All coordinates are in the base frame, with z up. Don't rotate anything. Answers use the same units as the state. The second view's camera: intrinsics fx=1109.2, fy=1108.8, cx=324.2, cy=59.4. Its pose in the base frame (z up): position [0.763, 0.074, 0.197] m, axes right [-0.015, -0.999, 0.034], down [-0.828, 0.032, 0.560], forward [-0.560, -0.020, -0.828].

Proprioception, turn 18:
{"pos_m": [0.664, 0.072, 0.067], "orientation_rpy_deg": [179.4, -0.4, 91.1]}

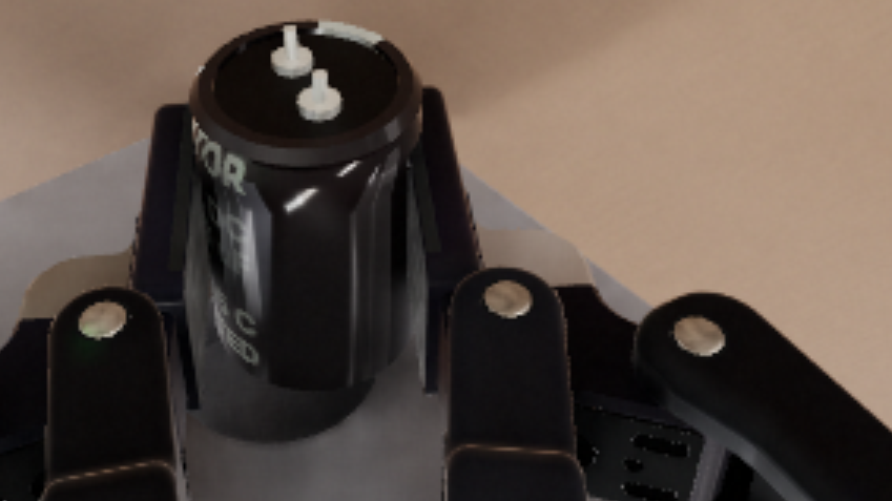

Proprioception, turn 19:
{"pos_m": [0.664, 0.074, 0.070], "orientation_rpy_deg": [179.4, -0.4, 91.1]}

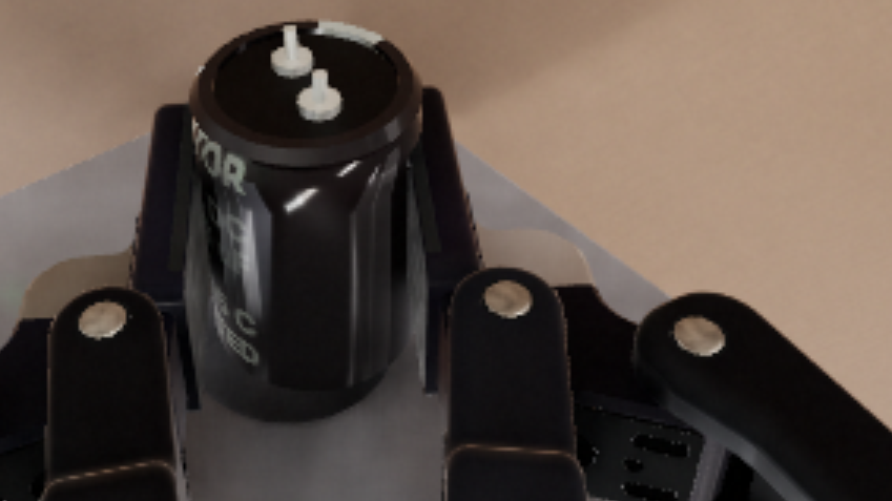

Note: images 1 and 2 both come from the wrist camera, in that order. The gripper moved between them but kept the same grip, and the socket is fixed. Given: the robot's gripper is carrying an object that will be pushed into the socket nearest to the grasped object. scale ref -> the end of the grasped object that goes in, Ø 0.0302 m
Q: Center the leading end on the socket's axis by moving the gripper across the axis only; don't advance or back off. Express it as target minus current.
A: [0.000, 0.004, 0.002]

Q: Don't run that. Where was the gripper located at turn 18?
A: [0.664, 0.072, 0.067]

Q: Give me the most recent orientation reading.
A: [179.4, -0.4, 91.1]
